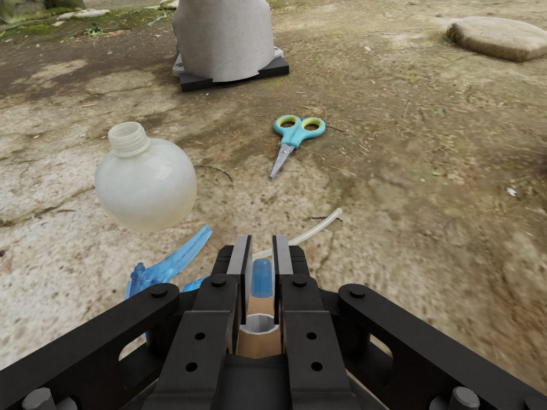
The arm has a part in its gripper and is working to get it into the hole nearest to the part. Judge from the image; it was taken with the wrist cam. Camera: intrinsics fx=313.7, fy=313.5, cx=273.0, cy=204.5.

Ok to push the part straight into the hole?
No. Tilt the part's rear end 4° to the near side, pivoting on its leading end. Then slide it straight in.

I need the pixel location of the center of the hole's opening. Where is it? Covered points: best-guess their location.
(258,323)

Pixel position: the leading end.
(261,294)

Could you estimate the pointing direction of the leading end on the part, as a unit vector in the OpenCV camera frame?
[-0.01, 1.00, 0.05]

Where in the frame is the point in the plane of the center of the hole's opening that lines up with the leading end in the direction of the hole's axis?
(262,321)
